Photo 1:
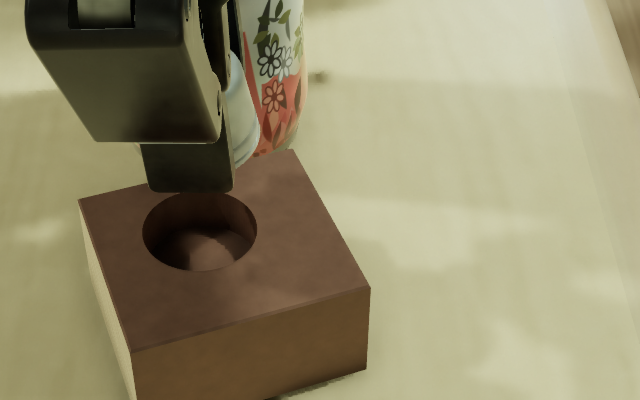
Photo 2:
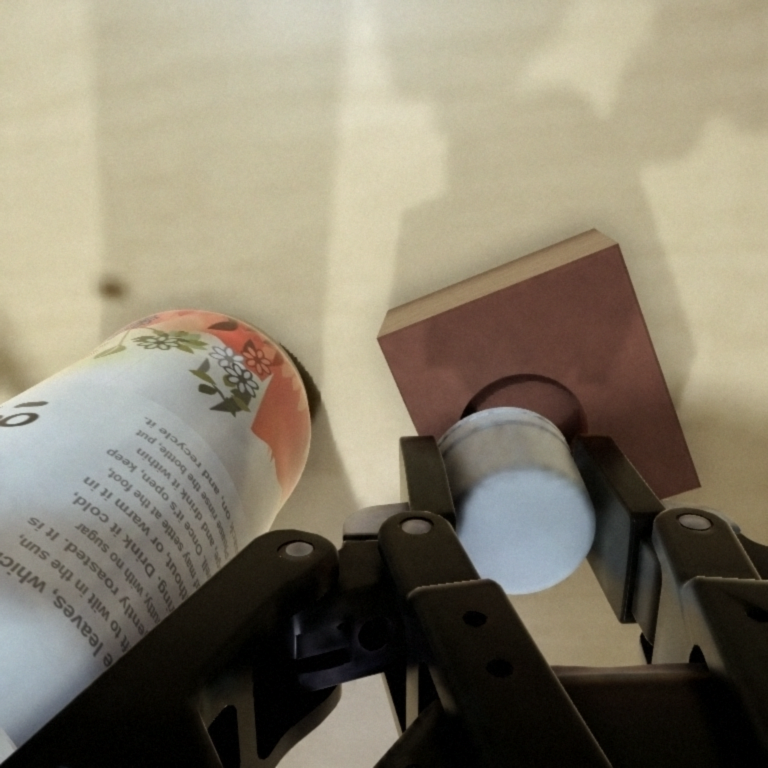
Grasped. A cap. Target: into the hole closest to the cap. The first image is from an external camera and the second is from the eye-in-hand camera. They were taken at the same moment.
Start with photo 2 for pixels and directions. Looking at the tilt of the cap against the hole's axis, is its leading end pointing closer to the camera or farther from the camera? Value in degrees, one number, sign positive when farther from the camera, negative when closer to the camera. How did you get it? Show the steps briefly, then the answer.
If it were straight, the cap would be seen about 23° from end-on
It's seen about 31° from end-on
Its tail end leans 31 - 23 = 8° farther from the camera, so its leading end points closer to the camera
Answer: -8

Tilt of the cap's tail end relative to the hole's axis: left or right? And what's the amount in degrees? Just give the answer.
Right, 5°

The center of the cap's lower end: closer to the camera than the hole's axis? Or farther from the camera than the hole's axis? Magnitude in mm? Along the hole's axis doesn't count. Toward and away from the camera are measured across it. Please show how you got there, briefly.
Photo 2: leading end at (498, 471), hole at (522, 435)
Photo 1: leading end at (203, 137), hole at (199, 229)
Let g be the gap along the axis, d the offset away from photo 2's camera, and s the offset to the right in photo 2
s ≈ -6.8 mm
In photo 2 it looks 6.5 mm out along the axis: 0.36 g + 0.93 d + 0.04 s = 6.5
In photo 1 it looks 24.4 mm out along the axis: 0.72 g - 0.03 d - 0.69 s = 24.4
Solving: g = 27.2 mm, d = -3.3 mm
Answer: Closer, 3.3 mm

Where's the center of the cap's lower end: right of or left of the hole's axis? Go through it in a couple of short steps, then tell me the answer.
Leading end at (498, 471), hole at (522, 435)
Gap along the axis ≈ 27.1 mm
Pushed straight in, it lands at (492, 428)
Its miss has a component of 27.6 px left
Scale that way ≈ 4.04 px/mm
Offset = 27.6 / 4.04 = 6.8 mm
Answer: Left

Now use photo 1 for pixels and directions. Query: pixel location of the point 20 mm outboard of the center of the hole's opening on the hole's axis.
(195, 175)

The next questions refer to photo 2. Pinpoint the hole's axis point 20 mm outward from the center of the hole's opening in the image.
(529, 466)

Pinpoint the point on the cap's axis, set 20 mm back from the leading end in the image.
(515, 521)

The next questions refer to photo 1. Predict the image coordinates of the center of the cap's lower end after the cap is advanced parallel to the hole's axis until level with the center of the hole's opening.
(208, 211)

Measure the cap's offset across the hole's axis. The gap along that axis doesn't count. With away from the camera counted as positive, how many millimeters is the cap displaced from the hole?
7.0 mm

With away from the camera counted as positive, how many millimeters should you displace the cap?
-7.0 mm
